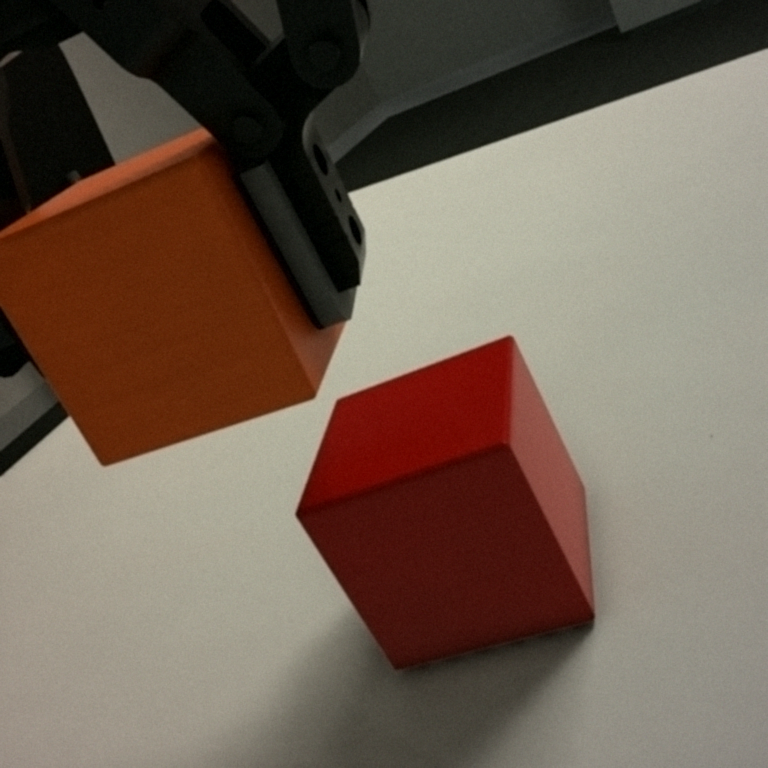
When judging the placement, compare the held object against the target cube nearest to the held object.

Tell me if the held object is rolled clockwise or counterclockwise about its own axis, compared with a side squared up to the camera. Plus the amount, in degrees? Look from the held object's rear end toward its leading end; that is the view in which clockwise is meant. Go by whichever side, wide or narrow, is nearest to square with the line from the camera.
clockwise, 26°
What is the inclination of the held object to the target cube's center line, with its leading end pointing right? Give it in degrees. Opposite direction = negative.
-4
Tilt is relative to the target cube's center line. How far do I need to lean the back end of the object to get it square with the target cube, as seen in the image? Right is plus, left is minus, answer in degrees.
-4°
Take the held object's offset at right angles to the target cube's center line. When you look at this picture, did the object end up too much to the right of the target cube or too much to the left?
left
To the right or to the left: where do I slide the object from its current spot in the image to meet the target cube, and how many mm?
To the right, 28.9 mm
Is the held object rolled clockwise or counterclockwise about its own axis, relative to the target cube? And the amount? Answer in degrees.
counterclockwise, 2°
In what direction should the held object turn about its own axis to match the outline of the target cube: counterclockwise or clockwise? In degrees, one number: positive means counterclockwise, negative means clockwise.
-2
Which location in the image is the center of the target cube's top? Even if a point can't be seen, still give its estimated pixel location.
[409, 417]
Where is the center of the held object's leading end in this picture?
[238, 380]
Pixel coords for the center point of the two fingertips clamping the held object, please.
[214, 330]
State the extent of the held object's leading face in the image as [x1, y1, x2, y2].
[101, 301, 357, 470]
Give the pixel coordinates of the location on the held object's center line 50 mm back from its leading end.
[126, 171]
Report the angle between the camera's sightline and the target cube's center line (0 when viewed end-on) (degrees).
65°
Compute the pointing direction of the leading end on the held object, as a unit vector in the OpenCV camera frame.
[0.39, 0.84, 0.38]
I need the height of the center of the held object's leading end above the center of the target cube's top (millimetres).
26.5 mm
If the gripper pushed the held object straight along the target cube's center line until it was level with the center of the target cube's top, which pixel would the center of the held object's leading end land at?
[296, 472]
